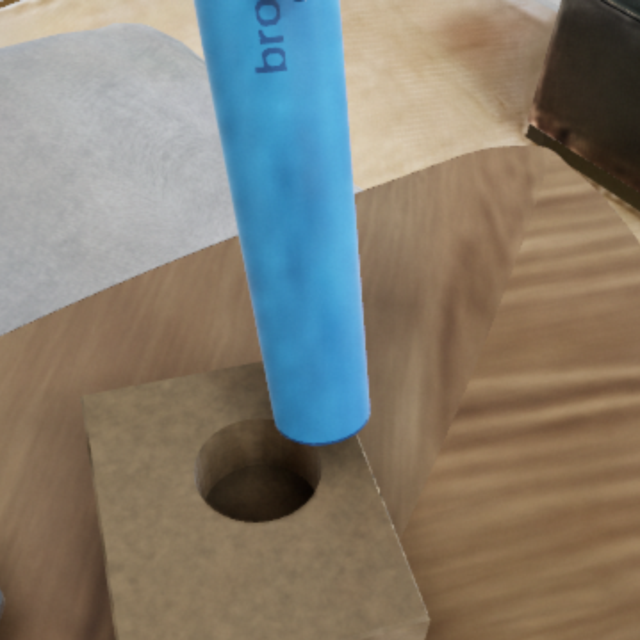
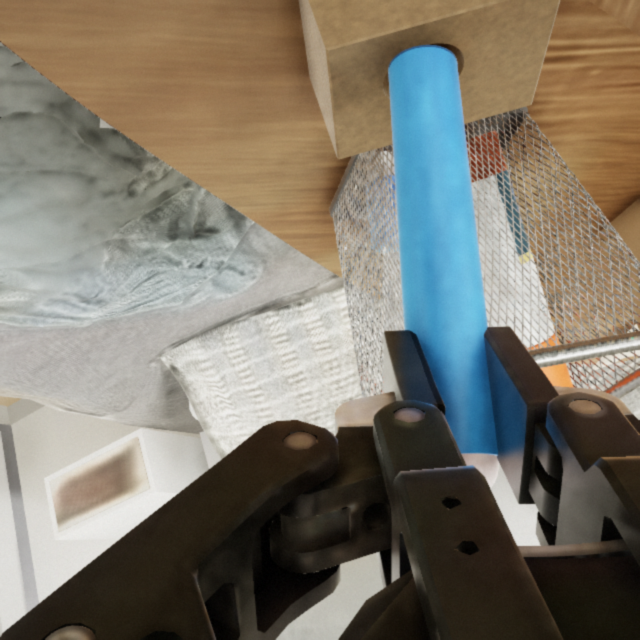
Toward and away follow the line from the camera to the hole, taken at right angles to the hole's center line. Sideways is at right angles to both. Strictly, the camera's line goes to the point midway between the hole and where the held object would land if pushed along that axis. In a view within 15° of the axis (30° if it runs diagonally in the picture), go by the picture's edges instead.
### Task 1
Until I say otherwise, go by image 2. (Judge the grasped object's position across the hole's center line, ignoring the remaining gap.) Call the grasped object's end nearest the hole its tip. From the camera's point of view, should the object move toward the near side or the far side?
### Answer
Toward the far side.

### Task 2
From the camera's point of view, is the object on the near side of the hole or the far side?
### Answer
The near side.

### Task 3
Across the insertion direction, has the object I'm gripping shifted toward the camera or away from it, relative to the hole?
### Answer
It has shifted toward the camera.

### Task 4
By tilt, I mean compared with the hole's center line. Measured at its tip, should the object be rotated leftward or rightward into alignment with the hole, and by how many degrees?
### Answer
Leftward, 14°

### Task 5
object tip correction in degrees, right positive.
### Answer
-14
